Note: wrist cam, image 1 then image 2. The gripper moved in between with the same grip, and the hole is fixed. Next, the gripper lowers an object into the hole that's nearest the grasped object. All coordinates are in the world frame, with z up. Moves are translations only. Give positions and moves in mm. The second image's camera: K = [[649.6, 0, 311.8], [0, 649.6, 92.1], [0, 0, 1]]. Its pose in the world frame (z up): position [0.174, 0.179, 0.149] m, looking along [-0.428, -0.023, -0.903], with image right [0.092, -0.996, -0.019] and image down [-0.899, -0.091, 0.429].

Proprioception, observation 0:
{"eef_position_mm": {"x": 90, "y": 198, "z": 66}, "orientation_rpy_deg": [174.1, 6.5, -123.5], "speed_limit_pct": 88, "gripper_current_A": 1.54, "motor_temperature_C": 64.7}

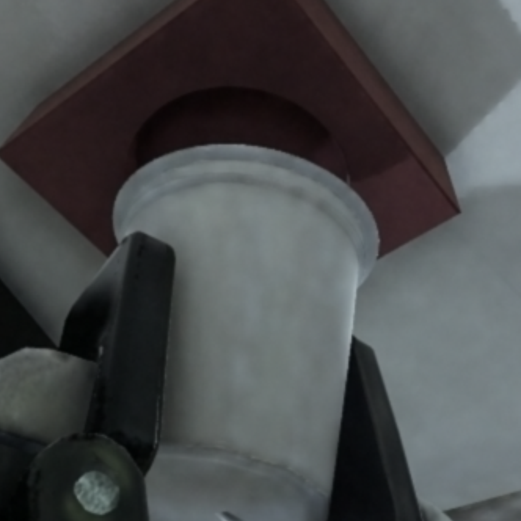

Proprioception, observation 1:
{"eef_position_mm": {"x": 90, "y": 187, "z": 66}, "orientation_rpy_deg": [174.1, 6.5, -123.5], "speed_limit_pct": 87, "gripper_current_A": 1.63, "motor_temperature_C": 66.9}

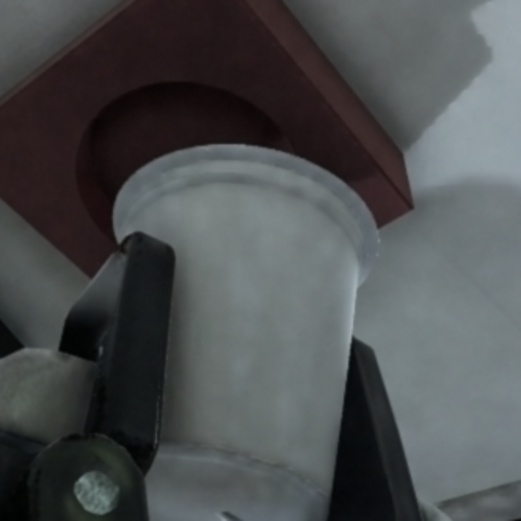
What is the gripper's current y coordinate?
187 mm
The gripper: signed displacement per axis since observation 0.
{"x": 0, "y": -11, "z": 0}
